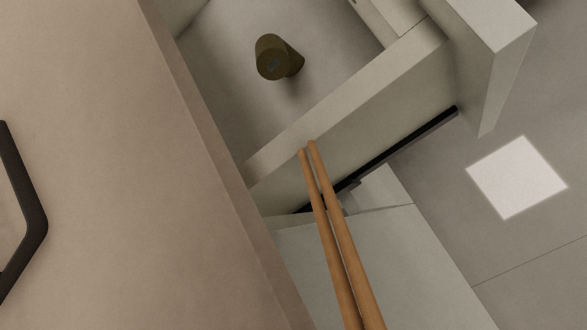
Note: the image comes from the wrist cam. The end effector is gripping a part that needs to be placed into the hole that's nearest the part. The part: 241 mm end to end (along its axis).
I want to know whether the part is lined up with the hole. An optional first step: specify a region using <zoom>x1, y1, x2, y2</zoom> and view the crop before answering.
<zoom>190, 20, 390, 220</zoom>
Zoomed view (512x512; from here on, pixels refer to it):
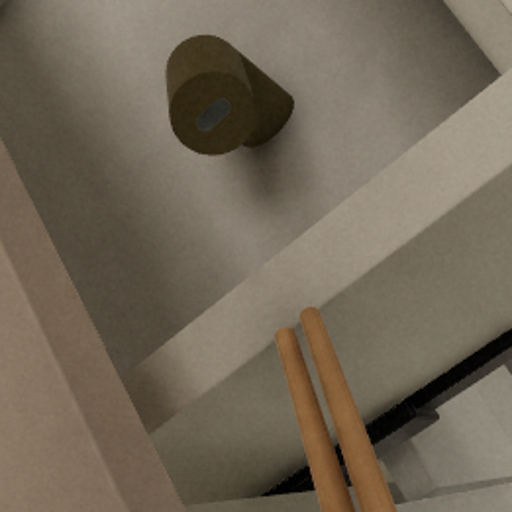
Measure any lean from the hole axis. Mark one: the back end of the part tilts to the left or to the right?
right
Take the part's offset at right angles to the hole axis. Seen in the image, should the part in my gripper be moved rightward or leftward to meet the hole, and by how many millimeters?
Leftward, 9.0 mm
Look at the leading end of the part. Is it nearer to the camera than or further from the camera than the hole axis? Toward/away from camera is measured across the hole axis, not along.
nearer
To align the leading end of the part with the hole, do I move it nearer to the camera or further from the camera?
further
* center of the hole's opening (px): (213, 114)
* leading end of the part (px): (296, 323)
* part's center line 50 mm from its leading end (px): (348, 481)
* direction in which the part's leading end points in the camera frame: [-0.15, -0.61, 0.78]
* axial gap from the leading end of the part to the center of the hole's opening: 137.0 mm
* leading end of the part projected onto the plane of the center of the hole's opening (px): (236, 103)
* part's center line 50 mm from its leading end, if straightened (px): (339, 482)
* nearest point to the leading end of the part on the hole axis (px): (259, 339)
